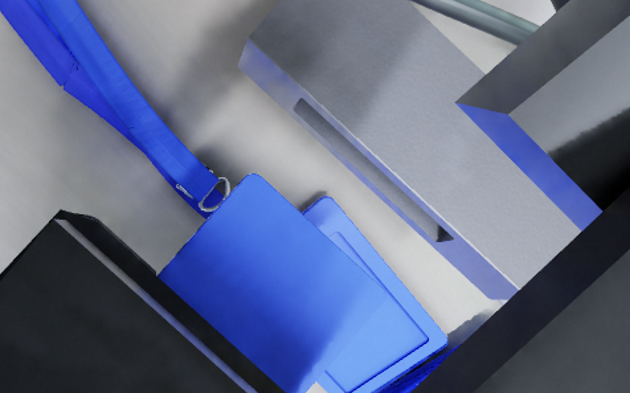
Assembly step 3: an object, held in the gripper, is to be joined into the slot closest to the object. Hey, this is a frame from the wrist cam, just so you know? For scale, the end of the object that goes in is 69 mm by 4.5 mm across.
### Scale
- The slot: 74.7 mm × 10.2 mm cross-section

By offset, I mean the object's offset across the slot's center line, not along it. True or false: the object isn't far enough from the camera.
False
